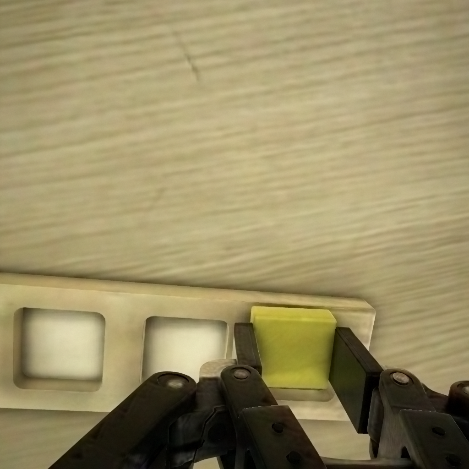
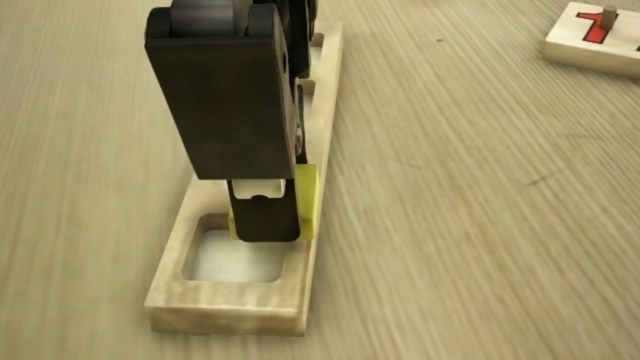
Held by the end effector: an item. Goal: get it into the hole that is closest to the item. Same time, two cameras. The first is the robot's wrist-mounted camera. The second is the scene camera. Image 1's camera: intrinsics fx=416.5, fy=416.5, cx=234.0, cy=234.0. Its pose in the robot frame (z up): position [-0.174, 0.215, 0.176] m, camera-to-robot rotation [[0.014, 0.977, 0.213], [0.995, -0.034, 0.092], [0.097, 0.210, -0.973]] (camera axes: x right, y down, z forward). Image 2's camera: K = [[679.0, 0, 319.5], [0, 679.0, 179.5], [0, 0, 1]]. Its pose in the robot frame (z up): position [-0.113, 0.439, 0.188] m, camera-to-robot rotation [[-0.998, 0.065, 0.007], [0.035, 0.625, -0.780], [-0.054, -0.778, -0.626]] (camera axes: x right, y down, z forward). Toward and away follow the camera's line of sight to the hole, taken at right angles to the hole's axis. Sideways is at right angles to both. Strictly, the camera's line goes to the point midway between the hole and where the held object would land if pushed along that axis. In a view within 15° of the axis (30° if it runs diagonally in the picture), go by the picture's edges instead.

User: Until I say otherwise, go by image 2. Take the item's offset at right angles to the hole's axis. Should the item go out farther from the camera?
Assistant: No
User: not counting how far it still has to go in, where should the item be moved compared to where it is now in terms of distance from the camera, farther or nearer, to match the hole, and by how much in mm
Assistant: nearer, 5.9 mm
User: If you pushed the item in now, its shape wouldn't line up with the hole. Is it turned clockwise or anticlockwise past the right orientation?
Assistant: It's turned anticlockwise past it.
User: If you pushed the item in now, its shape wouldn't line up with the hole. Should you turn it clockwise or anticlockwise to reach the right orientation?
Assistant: Turn it clockwise.
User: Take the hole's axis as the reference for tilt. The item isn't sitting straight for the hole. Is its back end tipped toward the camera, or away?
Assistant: Away
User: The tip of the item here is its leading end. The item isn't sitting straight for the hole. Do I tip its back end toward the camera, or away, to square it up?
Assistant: Toward
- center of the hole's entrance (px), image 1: [300, 364]
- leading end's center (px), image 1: [286, 340]
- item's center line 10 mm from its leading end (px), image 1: [291, 352]
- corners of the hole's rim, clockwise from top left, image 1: [266, 322], [346, 328], [333, 402], [255, 399]
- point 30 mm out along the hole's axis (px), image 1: [321, 406]
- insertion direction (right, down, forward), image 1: [-0.10, -0.21, 0.97]
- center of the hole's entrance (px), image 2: [237, 245]
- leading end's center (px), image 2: [277, 212]
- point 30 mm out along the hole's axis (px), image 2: [226, 182]
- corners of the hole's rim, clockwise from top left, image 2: [200, 212], [292, 214], [279, 283], [177, 279]
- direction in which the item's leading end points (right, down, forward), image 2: [0.06, 0.80, 0.60]
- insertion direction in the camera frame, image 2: [0.05, 0.78, 0.63]
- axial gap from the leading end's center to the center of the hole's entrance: 7.8 mm
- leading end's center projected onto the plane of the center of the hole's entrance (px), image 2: [279, 227]
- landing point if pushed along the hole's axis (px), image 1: [282, 332]
